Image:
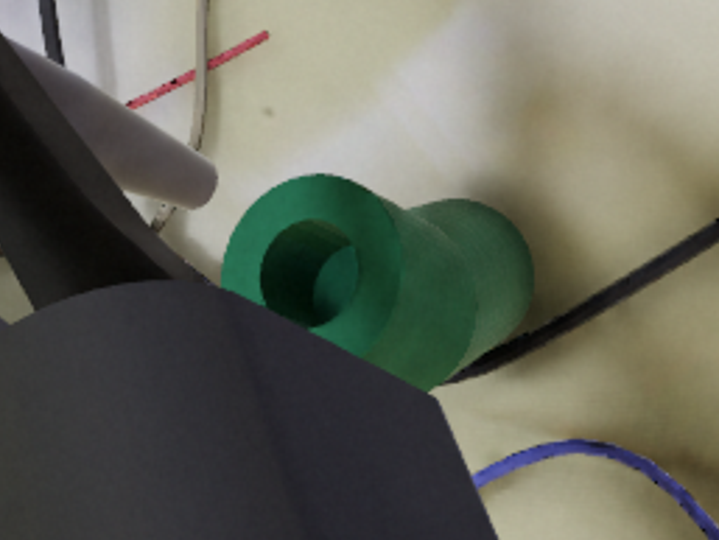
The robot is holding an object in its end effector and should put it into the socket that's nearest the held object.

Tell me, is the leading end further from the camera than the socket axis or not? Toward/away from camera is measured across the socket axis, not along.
no
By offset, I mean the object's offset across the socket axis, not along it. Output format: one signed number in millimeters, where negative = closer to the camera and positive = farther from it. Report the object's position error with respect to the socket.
-2.4
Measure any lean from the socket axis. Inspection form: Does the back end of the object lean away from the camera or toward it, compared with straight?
The back end leans 5° away from the camera.
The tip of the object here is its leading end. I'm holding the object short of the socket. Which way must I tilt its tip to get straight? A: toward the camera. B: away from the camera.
B
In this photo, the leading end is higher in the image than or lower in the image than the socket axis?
higher
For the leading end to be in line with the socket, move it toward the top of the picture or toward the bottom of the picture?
down
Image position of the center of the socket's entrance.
(307, 273)
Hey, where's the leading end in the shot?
(197, 184)
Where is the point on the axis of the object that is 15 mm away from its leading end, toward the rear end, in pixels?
(114, 146)
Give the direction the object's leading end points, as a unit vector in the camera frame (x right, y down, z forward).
[0.56, 0.37, 0.74]
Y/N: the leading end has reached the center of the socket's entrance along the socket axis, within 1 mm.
no
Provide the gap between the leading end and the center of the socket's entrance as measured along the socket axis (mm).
35.1
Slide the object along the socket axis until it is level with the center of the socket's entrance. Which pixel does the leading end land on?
(336, 248)
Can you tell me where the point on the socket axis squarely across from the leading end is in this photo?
(164, 213)
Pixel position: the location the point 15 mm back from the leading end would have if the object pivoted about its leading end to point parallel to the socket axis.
(122, 149)
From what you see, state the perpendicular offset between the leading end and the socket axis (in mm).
5.0
